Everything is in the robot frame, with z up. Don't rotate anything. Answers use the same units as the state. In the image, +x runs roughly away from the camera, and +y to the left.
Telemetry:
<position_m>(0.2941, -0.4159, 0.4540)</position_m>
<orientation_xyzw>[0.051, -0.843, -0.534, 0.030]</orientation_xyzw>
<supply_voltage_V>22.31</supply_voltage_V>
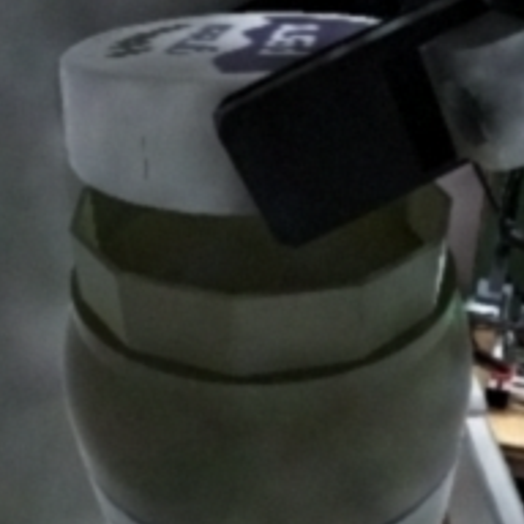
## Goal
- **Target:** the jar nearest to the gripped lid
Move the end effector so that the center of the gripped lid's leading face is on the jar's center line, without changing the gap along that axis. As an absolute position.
(0.2795, -0.4155, 0.4540)
